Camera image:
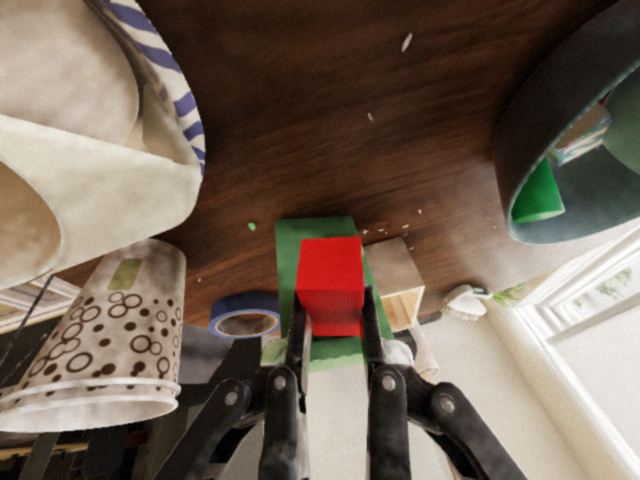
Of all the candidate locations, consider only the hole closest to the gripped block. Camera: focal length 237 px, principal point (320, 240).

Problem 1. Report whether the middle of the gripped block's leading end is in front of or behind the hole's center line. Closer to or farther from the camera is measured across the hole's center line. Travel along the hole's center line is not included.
In front
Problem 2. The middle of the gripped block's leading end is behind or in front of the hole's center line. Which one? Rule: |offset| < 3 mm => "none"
In front
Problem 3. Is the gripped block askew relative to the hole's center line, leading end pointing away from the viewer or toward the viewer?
Away
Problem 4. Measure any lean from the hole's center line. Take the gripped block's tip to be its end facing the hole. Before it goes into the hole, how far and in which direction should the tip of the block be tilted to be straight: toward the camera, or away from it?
4° toward the camera
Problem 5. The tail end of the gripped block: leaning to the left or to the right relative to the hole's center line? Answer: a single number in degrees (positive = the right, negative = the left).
-10
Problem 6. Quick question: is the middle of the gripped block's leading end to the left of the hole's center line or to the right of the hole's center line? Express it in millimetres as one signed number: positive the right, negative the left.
2
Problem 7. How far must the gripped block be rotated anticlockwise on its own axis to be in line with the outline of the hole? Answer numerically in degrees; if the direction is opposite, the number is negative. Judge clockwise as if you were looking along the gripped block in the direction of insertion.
12
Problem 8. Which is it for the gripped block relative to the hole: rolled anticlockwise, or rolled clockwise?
Clockwise
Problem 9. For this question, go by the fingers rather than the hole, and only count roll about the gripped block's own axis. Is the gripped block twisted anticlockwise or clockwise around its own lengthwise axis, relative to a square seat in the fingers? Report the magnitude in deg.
Clockwise, 1°
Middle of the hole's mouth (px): (334, 313)
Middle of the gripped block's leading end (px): (337, 313)
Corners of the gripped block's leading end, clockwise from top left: (316, 293), (358, 293), (361, 336), (313, 336)
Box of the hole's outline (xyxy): [306, 288, 365, 342]
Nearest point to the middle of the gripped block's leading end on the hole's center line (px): (336, 307)
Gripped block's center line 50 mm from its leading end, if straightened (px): (351, 270)
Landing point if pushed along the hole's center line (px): (335, 319)
